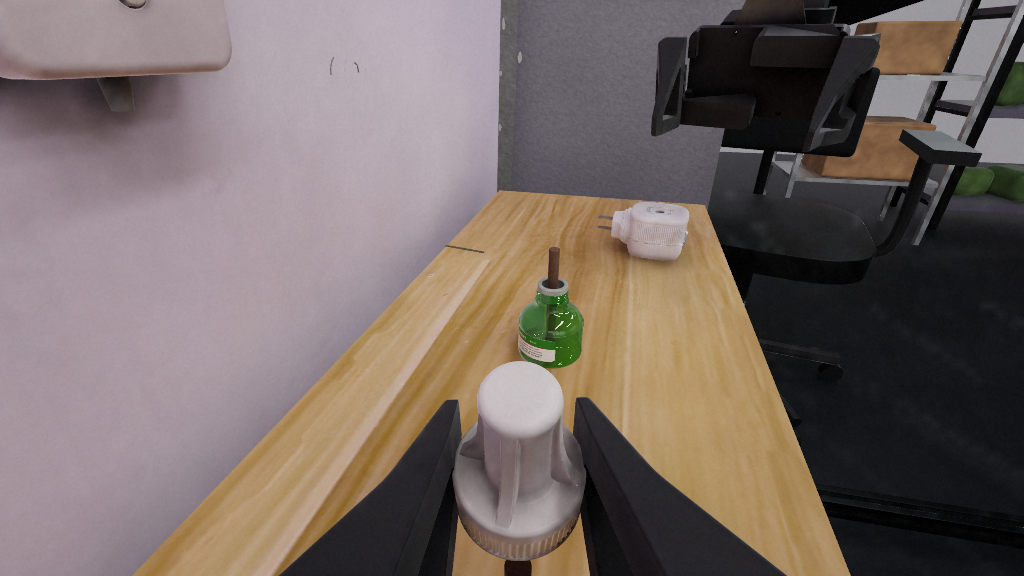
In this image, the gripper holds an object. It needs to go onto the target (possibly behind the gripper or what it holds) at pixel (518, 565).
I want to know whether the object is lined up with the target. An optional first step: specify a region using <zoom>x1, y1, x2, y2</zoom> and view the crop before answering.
<zoom>370, 306, 640, 576</zoom>
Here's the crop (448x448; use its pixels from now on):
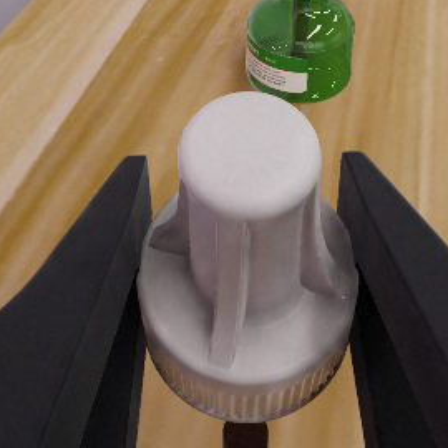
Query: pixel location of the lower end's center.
(246, 306)
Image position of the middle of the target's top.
(245, 430)
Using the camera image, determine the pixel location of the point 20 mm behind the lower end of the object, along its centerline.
(247, 240)
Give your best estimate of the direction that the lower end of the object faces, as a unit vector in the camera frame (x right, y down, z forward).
[0.00, 0.72, 0.69]
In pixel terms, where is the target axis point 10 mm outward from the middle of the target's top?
(246, 390)
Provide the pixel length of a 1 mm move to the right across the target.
6.4
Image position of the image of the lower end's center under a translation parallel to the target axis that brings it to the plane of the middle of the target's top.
(245, 419)
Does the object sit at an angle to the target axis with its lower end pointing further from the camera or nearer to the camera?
Further
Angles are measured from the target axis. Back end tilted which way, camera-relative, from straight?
Toward the camera.
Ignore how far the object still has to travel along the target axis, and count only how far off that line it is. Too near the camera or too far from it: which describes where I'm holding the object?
Too far from it.
